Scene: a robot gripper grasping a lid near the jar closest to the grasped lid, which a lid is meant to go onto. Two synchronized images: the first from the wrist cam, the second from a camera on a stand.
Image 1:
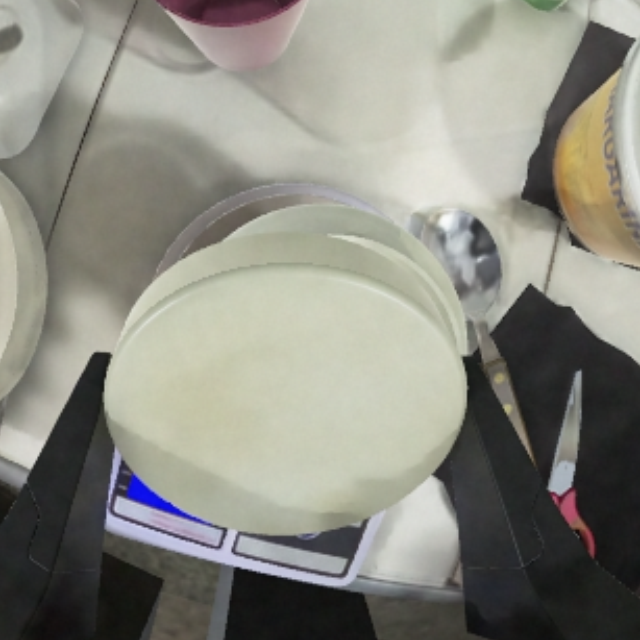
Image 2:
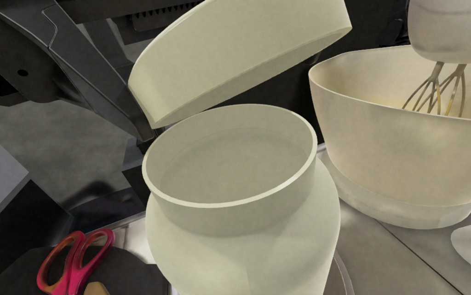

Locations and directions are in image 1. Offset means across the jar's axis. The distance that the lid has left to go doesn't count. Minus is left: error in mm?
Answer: -12.6 mm
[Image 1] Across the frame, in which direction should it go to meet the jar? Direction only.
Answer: right
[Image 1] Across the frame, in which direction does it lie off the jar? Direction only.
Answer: left
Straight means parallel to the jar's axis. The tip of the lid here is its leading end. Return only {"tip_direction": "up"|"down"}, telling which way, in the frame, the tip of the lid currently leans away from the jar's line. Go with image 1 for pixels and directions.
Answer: {"tip_direction": "up"}
